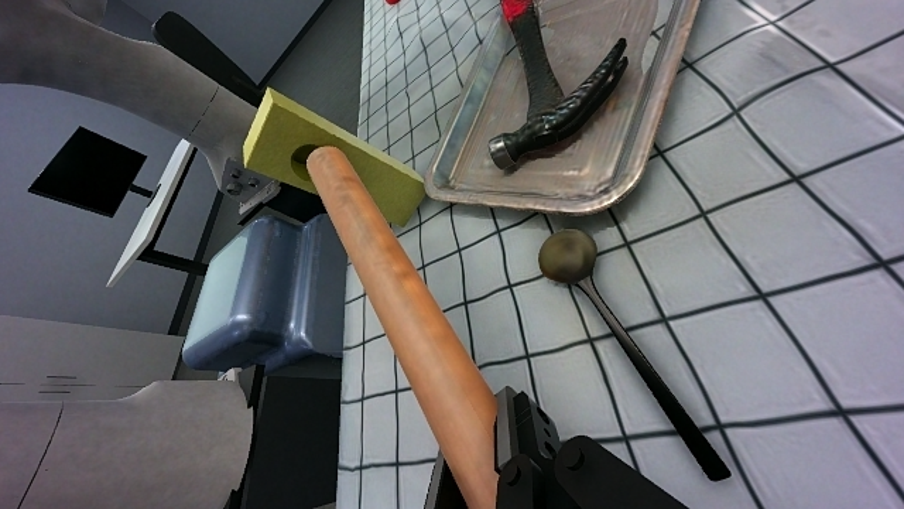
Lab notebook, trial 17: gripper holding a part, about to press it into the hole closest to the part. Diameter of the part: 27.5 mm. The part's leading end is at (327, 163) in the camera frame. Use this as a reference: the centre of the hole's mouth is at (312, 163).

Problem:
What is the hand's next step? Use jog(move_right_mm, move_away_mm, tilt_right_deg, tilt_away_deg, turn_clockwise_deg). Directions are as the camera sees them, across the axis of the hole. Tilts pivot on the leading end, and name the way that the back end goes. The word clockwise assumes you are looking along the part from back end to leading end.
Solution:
jog(-9.4, 4.7, -1, -11, 0)

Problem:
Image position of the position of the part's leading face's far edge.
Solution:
(334, 179)

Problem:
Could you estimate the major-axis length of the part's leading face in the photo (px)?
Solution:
41

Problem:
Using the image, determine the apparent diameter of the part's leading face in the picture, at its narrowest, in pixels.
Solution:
35

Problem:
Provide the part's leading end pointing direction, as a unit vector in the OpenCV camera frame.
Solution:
[-0.51, -0.69, 0.51]

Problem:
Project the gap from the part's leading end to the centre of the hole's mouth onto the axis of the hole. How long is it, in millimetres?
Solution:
Unclear from this far: probably 9 to 35 mm. A closer look would settle it.

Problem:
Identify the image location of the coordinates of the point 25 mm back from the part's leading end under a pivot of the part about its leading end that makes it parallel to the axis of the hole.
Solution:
(335, 178)

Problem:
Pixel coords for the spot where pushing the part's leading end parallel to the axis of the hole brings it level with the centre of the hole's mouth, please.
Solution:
(322, 153)
